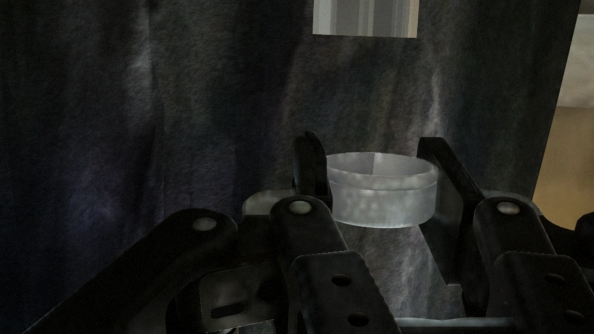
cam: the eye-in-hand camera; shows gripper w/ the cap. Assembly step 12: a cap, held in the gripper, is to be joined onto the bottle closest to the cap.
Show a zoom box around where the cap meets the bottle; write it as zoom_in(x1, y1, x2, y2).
zoom_in(280, 0, 550, 270)
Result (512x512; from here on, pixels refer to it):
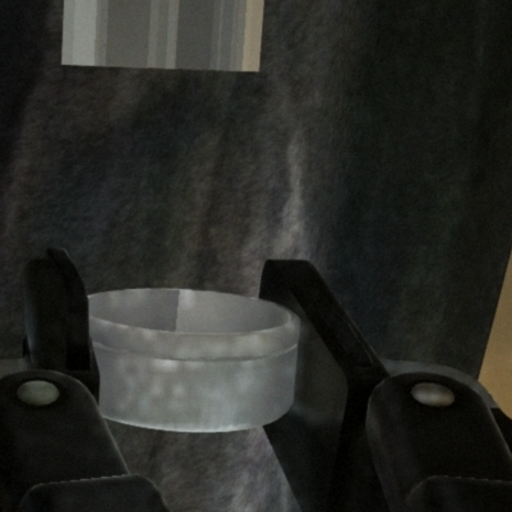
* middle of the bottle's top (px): (161, 68)
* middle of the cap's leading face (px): (185, 309)
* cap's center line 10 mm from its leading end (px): (180, 385)
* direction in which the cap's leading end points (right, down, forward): [0.03, -0.98, -0.21]
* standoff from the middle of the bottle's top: 29.8 mm
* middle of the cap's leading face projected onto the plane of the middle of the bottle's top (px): (199, 69)
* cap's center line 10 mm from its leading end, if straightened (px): (180, 385)
